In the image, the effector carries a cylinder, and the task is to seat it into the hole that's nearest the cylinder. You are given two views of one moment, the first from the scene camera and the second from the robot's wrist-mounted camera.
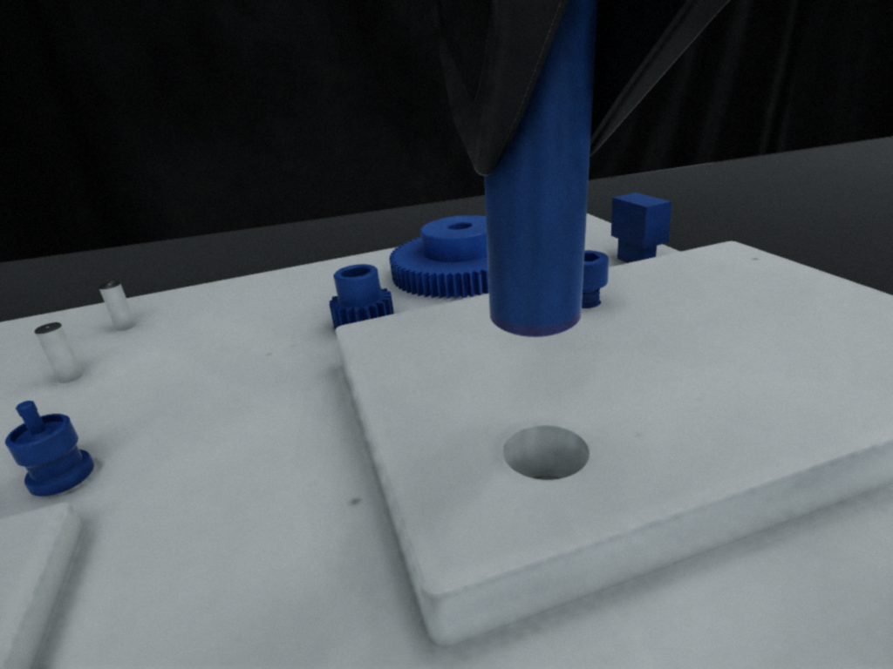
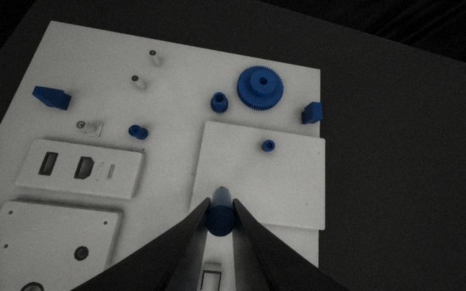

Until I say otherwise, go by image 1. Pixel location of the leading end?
(534, 315)
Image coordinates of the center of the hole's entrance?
(545, 450)
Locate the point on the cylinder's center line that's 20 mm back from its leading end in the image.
(535, 207)
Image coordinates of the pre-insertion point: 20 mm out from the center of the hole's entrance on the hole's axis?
(543, 363)
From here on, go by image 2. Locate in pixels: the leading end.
(221, 197)
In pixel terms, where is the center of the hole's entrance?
(221, 194)
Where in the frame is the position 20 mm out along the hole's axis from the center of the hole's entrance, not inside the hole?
(221, 197)
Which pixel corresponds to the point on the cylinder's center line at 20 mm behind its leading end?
(221, 204)
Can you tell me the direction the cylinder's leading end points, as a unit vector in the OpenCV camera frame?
[-0.07, 0.12, 0.99]
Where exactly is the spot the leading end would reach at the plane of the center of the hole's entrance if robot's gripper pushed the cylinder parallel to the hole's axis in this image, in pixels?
(221, 192)
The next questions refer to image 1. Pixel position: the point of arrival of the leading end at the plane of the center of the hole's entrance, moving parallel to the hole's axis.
(538, 445)
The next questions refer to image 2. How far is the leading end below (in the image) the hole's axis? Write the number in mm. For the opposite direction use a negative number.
-2.1
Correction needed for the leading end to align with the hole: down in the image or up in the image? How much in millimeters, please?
2.1 mm down
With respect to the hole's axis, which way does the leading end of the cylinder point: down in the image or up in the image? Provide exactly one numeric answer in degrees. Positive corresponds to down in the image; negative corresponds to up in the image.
-4.1
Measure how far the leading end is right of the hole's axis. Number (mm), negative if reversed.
-0.1
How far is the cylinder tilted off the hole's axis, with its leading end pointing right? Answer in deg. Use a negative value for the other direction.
0.6
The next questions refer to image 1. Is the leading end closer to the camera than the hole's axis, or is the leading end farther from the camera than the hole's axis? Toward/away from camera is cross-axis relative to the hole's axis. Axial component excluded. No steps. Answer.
Farther
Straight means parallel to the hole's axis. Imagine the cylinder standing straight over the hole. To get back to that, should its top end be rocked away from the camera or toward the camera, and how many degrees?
Away from the camera, 3.7 degrees.
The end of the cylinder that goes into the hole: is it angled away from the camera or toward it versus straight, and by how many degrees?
Away from the camera, 3.7°
